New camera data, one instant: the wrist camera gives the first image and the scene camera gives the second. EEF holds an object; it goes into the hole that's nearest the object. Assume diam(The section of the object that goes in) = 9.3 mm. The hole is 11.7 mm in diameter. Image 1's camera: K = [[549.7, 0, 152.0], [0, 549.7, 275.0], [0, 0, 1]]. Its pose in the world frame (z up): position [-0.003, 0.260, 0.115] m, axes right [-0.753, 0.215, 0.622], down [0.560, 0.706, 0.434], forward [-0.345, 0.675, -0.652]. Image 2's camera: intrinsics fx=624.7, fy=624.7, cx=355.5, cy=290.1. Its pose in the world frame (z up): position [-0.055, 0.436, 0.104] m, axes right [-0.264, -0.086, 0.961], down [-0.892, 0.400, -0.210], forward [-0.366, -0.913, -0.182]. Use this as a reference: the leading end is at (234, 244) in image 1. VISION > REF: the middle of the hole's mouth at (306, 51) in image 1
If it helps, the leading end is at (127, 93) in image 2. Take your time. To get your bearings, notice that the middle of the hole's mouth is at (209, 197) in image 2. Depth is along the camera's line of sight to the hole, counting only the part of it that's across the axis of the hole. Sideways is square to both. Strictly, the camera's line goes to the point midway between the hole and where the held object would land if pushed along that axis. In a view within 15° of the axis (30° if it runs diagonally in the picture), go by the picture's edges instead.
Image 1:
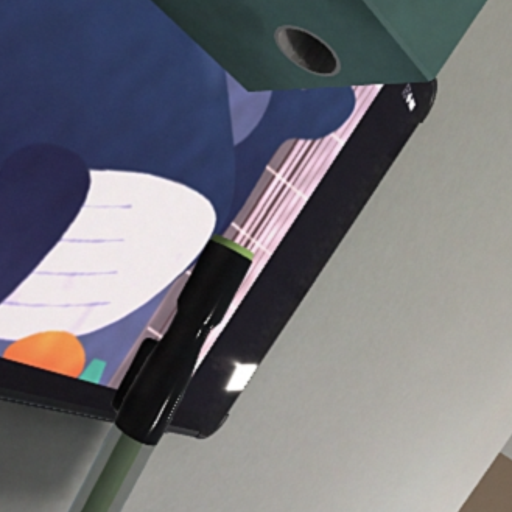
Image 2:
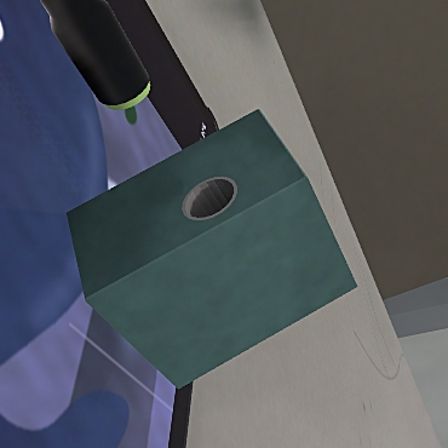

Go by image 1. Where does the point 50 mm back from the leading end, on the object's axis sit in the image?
(112, 475)
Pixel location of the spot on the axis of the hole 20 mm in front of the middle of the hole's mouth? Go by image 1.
(243, 146)
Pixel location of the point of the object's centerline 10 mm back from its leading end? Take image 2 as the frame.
(95, 42)
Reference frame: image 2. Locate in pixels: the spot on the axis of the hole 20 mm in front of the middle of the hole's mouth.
(164, 127)
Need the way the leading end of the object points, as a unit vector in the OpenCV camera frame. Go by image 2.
[0.19, 0.54, 0.82]
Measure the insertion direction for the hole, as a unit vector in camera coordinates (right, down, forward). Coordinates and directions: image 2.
[0.27, 0.58, 0.76]
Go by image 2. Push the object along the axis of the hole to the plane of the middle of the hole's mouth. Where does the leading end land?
(217, 227)
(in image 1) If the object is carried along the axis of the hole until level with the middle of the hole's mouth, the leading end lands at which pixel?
(337, 89)
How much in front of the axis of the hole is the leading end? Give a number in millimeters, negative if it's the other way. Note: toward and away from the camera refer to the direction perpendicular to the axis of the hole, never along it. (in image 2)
10
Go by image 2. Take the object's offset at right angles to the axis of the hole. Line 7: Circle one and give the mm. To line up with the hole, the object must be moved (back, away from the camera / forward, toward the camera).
Back, away from the camera, 10 mm
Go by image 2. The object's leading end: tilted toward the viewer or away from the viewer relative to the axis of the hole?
away
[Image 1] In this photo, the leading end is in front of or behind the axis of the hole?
behind
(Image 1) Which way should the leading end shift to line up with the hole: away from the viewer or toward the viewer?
toward
